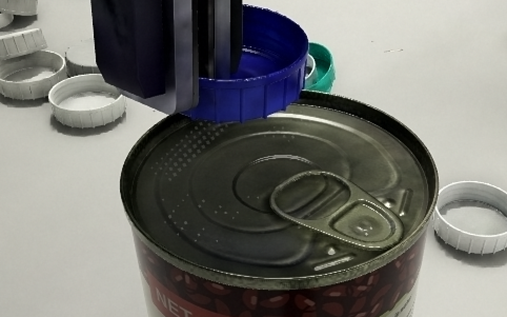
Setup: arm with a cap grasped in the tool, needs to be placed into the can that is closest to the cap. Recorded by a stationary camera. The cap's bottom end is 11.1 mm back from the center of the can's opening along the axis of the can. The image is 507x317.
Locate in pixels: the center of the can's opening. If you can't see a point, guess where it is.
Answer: (282, 166)

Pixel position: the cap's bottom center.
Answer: (227, 81)

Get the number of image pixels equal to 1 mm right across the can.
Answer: 4.2

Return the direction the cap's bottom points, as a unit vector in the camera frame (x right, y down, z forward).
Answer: [-0.09, 0.76, 0.64]

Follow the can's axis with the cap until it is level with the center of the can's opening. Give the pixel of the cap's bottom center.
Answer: (229, 118)

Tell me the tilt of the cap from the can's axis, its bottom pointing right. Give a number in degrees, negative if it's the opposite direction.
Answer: -2

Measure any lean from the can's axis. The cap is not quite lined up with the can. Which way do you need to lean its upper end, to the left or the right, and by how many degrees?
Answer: To the left, 2°

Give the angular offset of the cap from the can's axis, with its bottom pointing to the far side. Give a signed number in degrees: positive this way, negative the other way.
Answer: 2

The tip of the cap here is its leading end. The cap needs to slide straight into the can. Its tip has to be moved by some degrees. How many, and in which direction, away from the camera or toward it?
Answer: 2 degrees, toward the camera.

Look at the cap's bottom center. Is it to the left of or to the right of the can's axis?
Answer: Left

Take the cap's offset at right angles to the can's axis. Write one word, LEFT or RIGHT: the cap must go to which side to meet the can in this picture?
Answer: RIGHT

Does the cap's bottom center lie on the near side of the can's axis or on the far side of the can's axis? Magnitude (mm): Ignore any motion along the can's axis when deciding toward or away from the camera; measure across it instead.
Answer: Far side, 21.8 mm
